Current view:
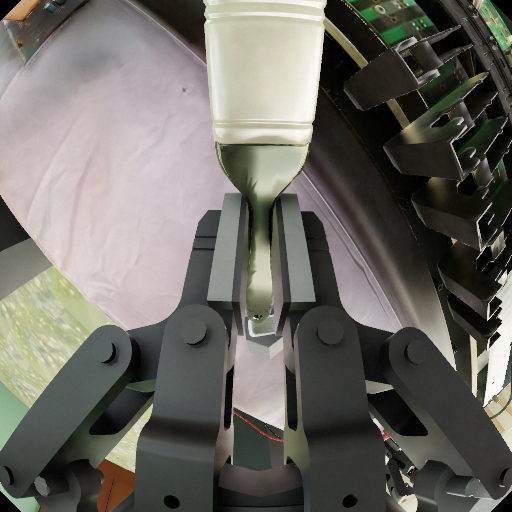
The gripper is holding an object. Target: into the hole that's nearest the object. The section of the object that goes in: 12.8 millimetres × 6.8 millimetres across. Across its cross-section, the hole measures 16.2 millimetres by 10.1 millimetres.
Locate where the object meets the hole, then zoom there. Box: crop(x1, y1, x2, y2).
crop(210, 250, 310, 350)
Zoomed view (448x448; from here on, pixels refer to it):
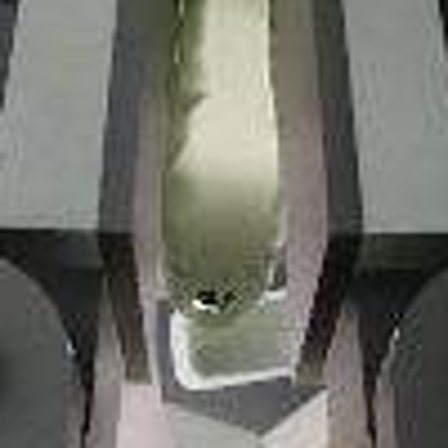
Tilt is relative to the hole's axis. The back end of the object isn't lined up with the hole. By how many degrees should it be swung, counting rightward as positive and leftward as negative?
-4°
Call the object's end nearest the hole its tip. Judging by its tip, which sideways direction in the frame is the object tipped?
Left
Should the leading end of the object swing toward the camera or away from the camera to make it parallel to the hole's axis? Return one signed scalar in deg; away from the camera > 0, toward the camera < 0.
-4
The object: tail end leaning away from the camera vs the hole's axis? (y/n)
No
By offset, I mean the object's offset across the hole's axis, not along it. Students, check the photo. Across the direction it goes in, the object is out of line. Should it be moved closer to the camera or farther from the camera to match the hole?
Closer
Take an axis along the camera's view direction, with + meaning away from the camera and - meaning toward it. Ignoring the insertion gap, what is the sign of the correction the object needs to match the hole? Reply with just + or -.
-
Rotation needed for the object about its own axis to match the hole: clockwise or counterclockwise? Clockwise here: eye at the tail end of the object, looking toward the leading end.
Counterclockwise
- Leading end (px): [214, 309]
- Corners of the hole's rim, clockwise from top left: [182, 313], [302, 294], [316, 362], [191, 382]
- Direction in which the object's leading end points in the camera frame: [0.00, 0.62, 0.79]
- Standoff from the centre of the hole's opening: 1.7 mm
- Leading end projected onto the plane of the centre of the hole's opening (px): [215, 315]
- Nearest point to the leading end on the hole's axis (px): [247, 332]
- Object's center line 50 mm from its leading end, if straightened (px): [175, 66]
